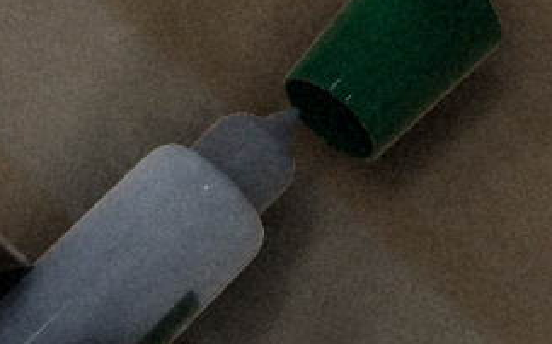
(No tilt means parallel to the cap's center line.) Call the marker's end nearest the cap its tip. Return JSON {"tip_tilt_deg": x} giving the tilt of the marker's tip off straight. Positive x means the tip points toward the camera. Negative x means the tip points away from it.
{"tip_tilt_deg": -3.9}

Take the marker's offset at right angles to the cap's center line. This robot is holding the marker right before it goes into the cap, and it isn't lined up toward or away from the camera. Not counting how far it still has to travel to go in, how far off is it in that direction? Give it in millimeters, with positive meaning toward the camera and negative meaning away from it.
+2 mm

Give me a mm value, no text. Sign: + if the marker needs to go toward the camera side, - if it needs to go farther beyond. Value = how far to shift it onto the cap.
-2

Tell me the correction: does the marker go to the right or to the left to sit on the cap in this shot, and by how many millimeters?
To the right, 4 millimeters

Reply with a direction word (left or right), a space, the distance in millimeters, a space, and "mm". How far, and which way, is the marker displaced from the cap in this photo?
left 4 mm
